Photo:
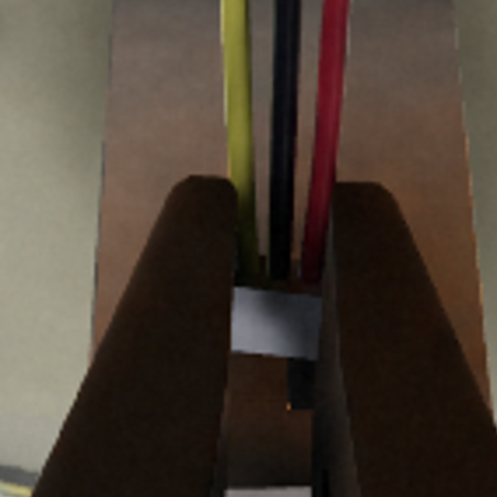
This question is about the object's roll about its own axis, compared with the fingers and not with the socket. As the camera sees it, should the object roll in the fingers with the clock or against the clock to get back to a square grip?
against the clock

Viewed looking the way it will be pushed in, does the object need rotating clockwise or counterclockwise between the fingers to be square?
counterclockwise

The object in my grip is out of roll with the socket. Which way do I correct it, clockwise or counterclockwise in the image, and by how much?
Counterclockwise, by 7°.

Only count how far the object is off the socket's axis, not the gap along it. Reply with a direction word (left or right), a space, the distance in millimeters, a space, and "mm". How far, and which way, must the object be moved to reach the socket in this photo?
right 5.0 mm

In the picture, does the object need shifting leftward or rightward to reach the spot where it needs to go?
It needs shifting rightward.

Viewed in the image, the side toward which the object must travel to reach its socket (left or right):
Right

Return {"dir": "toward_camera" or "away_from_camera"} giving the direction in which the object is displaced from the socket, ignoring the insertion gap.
{"dir": "toward_camera"}

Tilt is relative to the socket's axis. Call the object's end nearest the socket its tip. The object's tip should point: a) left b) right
b
